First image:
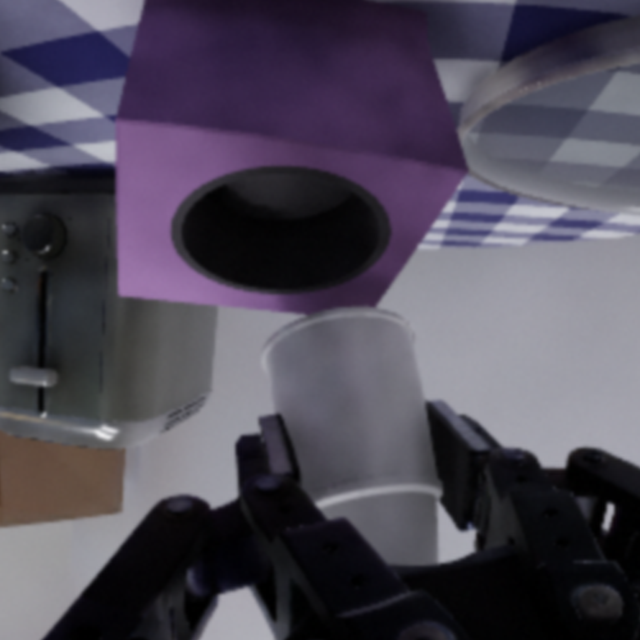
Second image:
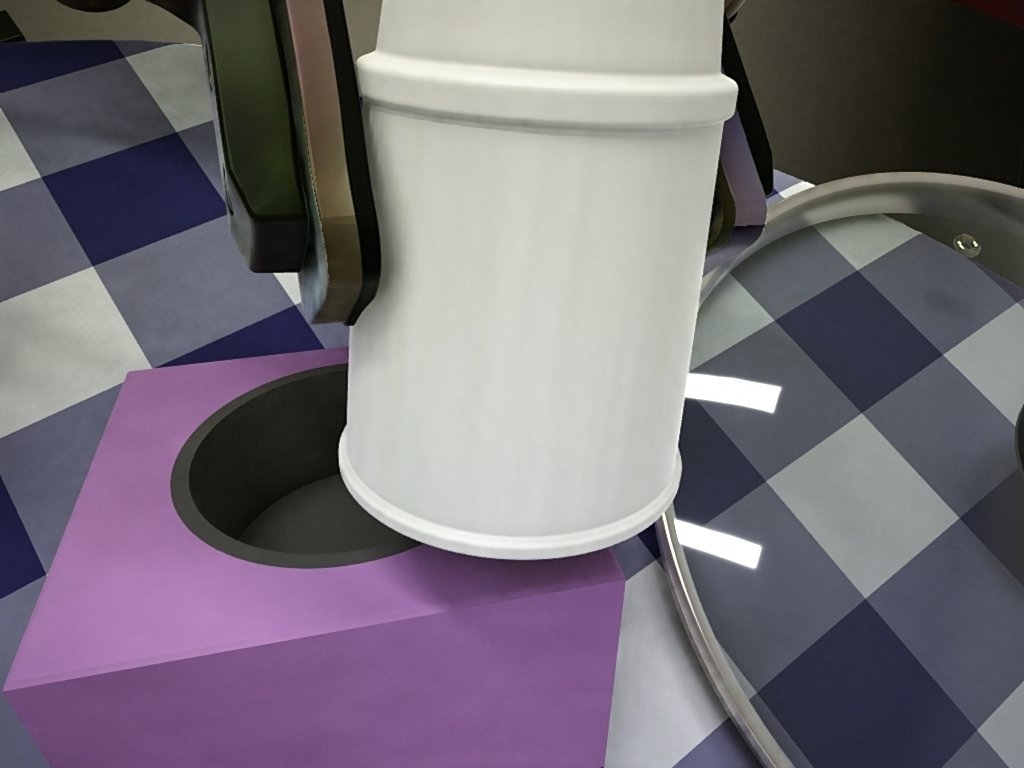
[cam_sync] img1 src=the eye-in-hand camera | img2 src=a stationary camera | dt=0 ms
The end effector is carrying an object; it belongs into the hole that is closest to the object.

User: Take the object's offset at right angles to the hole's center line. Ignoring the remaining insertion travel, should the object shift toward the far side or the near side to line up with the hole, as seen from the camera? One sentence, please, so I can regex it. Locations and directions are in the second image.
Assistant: It should shift toward the far side.

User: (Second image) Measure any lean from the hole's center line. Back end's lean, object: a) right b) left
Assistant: a

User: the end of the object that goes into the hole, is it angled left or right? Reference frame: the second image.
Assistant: left

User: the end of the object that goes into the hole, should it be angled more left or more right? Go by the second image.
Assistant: right

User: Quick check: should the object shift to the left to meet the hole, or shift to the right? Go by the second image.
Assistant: It should shift to the left.

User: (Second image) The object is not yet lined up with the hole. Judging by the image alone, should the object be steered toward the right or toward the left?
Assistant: Toward the left

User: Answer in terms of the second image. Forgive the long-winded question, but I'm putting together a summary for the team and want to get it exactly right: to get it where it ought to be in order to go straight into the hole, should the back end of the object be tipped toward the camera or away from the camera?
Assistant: Toward

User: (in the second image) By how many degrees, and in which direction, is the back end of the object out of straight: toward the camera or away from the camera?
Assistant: 6°, away from the camera
